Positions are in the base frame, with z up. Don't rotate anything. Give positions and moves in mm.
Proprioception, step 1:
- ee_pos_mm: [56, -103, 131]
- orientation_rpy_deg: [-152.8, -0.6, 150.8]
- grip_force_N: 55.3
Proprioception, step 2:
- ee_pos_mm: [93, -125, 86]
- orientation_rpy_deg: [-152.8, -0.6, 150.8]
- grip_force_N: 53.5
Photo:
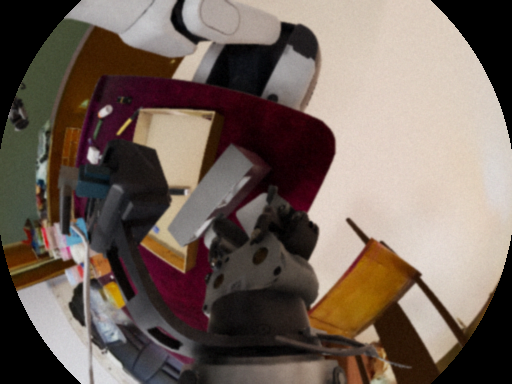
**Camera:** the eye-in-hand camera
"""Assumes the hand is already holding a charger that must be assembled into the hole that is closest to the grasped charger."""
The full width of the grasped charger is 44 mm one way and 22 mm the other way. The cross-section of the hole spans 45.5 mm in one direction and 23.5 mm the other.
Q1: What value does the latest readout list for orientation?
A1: [-152.8, -0.6, 150.8]

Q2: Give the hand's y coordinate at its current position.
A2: -125 mm

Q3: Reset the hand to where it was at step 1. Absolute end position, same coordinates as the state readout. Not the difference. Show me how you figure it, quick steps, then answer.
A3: Now at [93, -125, 86]
Move by [-37, 22, 45]
x: 93 - 37 = 56
y: -125 + 22 = -103
z: 86 + 45 = 131
Answer: [56, -103, 131]
